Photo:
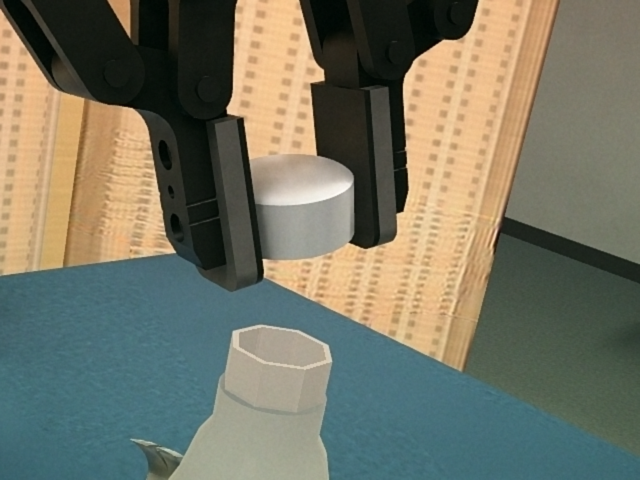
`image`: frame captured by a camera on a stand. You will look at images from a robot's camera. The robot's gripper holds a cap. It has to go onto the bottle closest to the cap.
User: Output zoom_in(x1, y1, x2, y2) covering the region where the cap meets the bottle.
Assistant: zoom_in(130, 130, 410, 410)
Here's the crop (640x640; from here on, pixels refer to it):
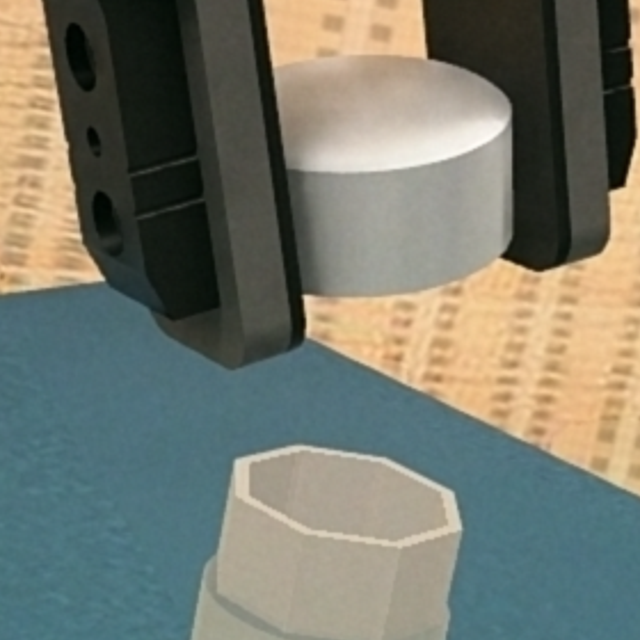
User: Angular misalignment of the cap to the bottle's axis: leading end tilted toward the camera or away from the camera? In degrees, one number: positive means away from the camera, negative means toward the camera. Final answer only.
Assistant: +10
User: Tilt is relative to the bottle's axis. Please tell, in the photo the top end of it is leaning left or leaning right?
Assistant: left
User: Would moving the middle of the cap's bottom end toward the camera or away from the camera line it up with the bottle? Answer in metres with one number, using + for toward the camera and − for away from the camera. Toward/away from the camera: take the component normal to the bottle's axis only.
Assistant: +0.0049
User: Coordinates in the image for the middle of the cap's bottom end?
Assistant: (363, 231)
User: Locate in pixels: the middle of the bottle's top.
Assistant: (347, 494)
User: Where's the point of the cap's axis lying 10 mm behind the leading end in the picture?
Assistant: (359, 140)
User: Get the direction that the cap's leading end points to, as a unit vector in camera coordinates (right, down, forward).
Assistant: [0.02, 0.91, 0.42]
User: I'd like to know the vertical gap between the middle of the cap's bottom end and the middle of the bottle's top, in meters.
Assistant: 0.0264 m
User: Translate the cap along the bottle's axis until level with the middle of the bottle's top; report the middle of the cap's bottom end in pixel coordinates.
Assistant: (316, 470)
